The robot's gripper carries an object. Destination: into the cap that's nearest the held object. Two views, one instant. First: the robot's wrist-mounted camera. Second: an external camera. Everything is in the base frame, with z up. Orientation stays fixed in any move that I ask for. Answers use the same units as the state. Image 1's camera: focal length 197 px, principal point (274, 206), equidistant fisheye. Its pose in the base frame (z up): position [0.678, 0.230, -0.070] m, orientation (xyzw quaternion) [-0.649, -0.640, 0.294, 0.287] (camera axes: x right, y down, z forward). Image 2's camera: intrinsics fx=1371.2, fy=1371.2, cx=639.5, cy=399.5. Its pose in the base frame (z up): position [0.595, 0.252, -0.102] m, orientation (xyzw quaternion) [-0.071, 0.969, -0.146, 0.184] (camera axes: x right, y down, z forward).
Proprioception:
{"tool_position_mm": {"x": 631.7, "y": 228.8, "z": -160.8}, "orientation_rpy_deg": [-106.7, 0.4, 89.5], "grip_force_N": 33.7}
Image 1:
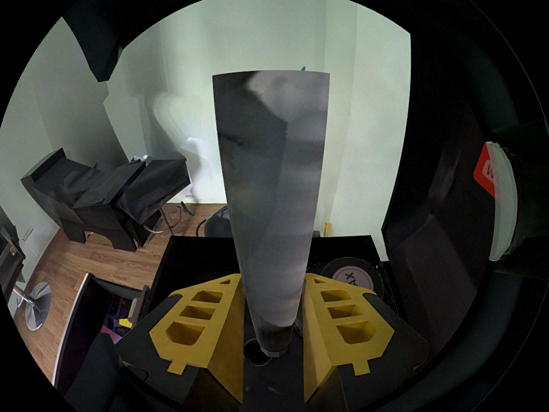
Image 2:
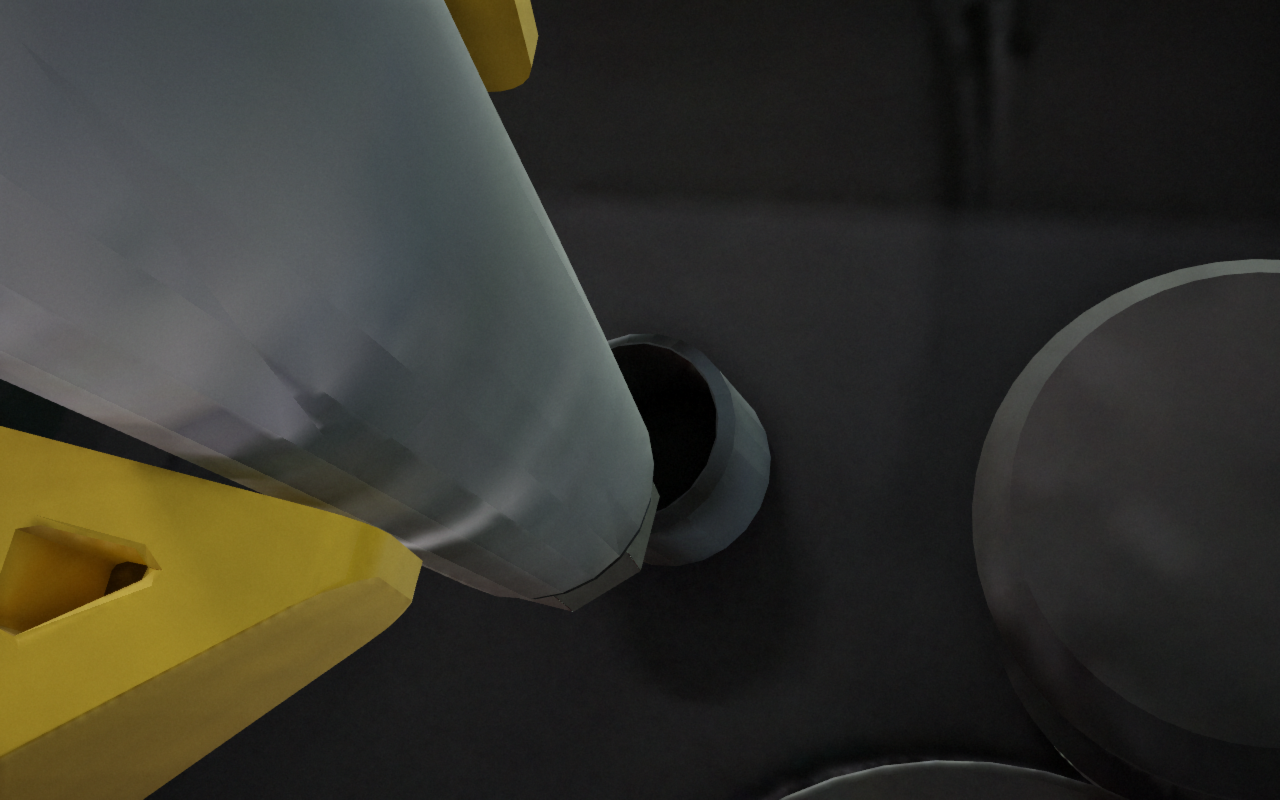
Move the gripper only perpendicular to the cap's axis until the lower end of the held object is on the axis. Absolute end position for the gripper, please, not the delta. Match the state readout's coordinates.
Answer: {"x": 634.3, "y": 214.2, "z": -160.8}
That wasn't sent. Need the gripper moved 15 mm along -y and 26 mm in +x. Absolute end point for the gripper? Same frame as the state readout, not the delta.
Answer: {"x": 657.7, "y": 213.8, "z": -160.8}
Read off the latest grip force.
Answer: 33.7 N
